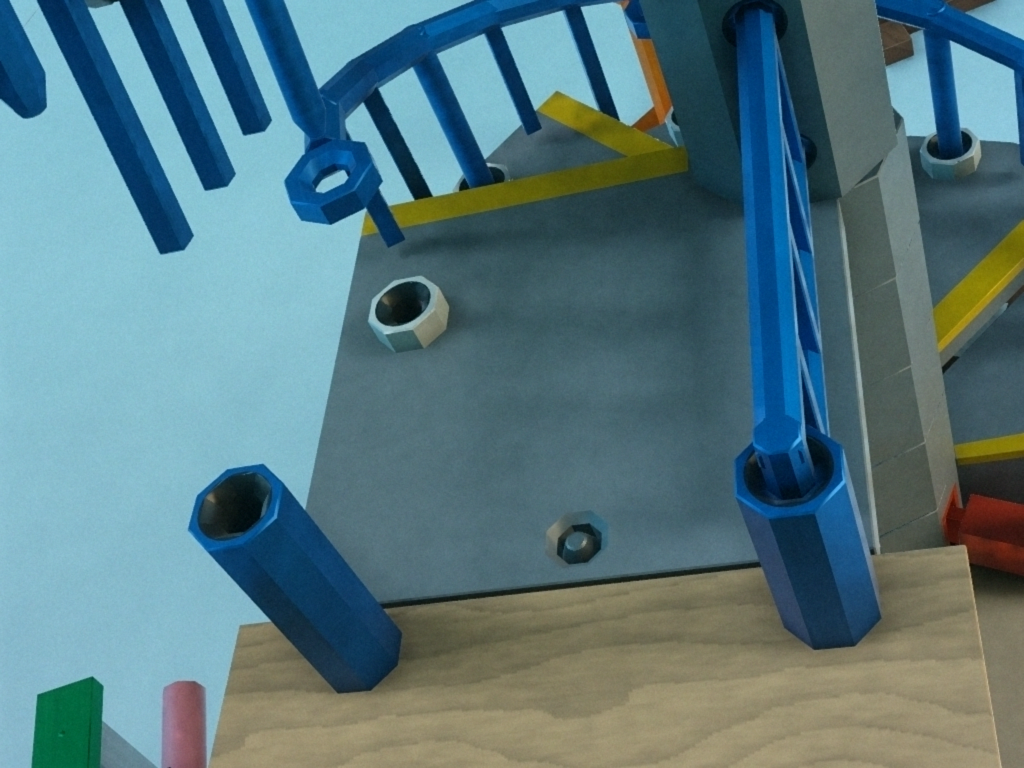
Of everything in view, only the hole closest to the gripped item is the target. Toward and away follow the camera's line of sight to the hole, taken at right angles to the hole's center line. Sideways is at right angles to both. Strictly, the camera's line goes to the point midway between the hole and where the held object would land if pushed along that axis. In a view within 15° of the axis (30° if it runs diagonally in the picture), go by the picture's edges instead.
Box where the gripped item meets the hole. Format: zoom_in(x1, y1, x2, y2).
zoom_in(140, 0, 470, 330)
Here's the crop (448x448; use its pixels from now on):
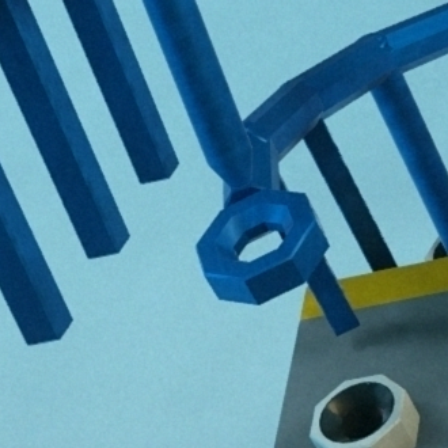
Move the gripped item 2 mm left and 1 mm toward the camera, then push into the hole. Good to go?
No. Tilt the gripped item's top 8° left and 13° toward the camera, pivoting on its bottom. Then make that move, and slide it straight in.
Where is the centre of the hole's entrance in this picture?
[254, 232]
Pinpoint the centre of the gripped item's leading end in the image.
[241, 184]
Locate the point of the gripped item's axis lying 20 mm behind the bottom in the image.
[182, 35]
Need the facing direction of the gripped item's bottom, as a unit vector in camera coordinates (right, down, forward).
[0.28, 0.80, 0.53]
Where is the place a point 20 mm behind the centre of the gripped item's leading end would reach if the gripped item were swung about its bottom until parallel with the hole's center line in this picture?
[169, 58]
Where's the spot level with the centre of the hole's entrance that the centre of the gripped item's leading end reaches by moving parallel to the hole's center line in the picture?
[264, 224]
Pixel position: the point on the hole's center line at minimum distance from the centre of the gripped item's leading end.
[231, 192]
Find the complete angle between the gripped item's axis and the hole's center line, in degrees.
15°
